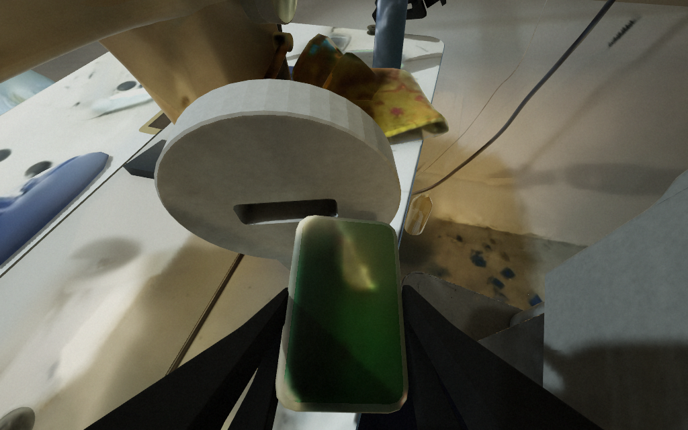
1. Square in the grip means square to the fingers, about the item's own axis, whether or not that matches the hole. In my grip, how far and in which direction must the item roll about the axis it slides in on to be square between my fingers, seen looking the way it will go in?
8.9° counterclockwise
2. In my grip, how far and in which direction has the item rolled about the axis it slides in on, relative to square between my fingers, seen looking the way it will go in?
8.9° clockwise
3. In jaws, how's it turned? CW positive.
+8.9°
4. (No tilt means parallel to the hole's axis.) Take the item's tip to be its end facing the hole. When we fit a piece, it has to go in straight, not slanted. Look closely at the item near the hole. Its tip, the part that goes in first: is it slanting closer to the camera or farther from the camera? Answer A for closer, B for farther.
A
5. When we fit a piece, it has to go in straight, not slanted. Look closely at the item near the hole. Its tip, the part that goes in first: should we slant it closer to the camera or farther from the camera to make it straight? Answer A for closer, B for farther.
B
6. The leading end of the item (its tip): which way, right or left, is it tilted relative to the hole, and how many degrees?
Right, 4.9°
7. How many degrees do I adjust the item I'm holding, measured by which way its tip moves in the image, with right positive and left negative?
-4.9°
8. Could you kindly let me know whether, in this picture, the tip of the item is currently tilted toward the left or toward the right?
The tip is tilted toward the right.
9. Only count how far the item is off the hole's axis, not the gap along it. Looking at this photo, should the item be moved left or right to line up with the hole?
It should be moved left.
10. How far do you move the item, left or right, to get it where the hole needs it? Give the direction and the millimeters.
29.8 mm left
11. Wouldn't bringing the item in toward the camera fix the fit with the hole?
No
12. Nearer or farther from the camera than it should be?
nearer
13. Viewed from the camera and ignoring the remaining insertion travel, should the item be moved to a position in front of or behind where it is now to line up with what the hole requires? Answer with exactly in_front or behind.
behind
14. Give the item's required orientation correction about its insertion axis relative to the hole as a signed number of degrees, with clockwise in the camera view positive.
-9.6°
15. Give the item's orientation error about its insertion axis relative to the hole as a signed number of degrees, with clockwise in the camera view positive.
9.6°
